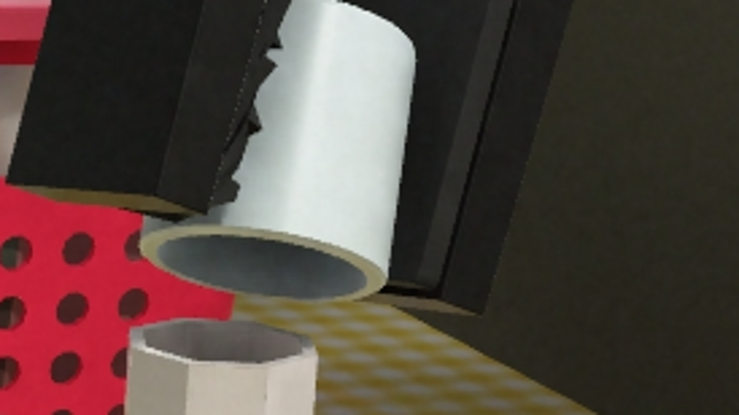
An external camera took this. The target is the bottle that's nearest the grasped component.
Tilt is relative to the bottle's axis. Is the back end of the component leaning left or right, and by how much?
Right, 4.0°
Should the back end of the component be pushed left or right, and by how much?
Left, 4.0°
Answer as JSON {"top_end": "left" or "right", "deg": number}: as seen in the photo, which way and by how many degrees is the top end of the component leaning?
{"top_end": "right", "deg": 4.0}
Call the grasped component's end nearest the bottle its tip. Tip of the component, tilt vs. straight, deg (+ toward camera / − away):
27.7°
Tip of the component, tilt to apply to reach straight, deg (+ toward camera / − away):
-27.7°
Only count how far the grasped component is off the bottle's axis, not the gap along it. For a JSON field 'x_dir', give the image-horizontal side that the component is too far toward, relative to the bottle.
right
